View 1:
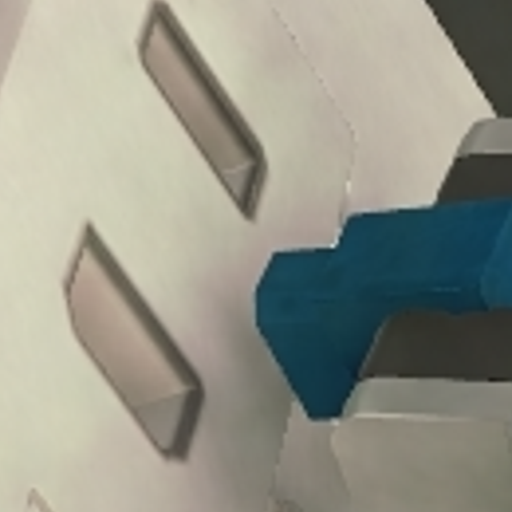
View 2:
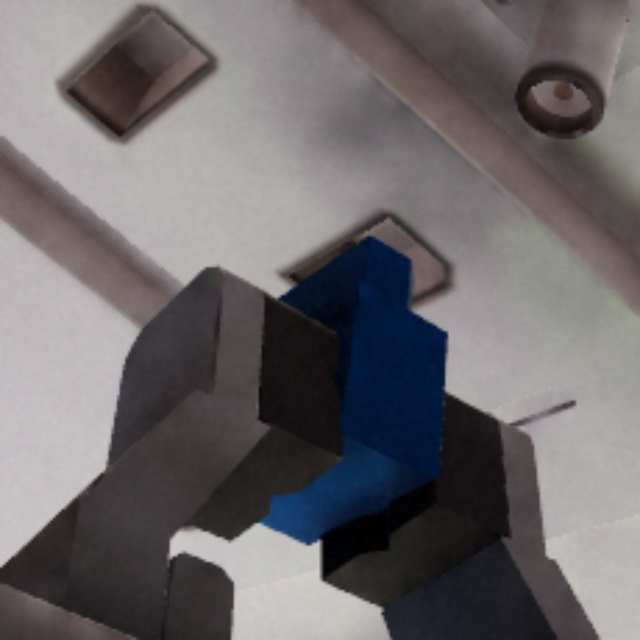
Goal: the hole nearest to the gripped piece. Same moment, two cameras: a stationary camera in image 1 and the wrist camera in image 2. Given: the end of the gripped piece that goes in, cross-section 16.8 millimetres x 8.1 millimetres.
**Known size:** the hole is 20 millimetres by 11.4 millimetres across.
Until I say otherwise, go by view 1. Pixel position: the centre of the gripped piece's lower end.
x=295, y=344
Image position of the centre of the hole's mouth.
x=132, y=350
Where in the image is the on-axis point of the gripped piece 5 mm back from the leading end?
x=341, y=340
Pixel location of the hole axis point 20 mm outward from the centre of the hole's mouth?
x=318, y=288
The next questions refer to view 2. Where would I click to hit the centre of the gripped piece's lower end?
x=349, y=284
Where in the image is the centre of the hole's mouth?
x=370, y=278
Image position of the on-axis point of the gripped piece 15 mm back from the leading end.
x=334, y=401
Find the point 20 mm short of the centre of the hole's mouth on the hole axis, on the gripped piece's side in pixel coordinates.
x=314, y=409
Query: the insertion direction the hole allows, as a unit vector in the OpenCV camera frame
[0.30, -0.68, 0.67]
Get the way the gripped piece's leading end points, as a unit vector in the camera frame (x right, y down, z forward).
[0.08, -0.74, 0.66]
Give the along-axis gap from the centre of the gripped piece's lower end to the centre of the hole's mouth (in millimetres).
10.9
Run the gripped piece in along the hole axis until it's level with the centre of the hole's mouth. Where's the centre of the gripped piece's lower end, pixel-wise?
x=379, y=214
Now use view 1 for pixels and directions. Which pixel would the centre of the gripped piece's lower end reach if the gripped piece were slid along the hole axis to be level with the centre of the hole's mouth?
x=197, y=376
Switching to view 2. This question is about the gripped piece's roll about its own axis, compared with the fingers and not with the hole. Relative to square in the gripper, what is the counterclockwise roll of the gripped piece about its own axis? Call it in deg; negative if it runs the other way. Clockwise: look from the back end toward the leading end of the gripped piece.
0
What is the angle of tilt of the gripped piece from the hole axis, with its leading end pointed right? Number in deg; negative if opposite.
-13
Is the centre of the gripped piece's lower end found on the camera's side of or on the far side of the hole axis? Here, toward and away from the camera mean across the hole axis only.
camera's side
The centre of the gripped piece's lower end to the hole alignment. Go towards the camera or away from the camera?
away
